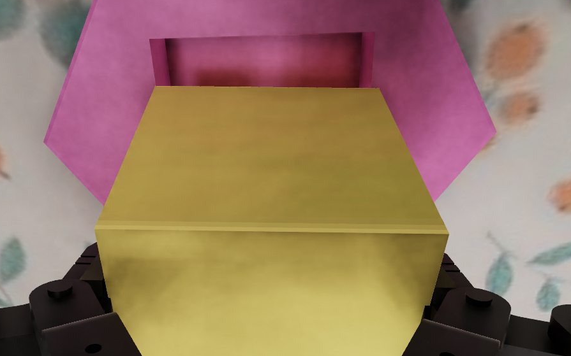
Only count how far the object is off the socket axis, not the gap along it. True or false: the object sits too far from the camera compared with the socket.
True
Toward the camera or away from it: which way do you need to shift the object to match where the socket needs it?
Toward
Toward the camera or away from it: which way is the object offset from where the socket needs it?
Away
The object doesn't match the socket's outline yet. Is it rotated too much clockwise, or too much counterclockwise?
It's rotated too much clockwise.
